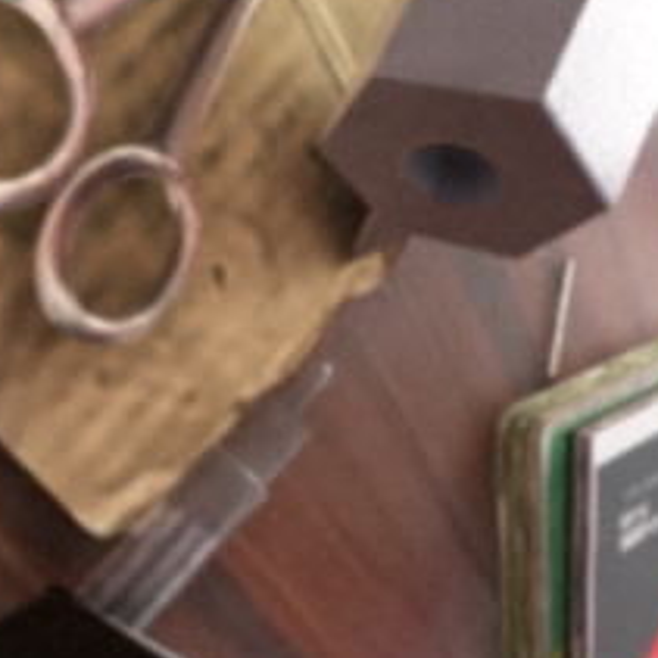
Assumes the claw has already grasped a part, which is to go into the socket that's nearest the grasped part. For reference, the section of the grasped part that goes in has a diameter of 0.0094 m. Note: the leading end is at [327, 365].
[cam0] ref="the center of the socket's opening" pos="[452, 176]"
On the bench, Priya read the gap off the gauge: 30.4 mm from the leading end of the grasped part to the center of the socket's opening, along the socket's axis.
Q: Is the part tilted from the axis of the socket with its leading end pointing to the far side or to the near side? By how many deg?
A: 4° to the near side
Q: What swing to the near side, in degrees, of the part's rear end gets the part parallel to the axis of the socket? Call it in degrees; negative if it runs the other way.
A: +4
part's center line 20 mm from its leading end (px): [219, 487]
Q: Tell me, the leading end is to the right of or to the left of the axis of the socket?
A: left
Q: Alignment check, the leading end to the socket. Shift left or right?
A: right
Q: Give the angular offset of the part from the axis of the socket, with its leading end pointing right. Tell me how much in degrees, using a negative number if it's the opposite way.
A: +16
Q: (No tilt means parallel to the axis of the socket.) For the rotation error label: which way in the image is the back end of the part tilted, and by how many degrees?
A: Left, 16°
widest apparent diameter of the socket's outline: 104 px
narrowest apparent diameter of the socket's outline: 60 px
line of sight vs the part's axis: 76°
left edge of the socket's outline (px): [403, 158]
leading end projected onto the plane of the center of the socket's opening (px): [423, 164]
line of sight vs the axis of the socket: 57°
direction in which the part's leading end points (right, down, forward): [0.67, -0.74, 0.07]
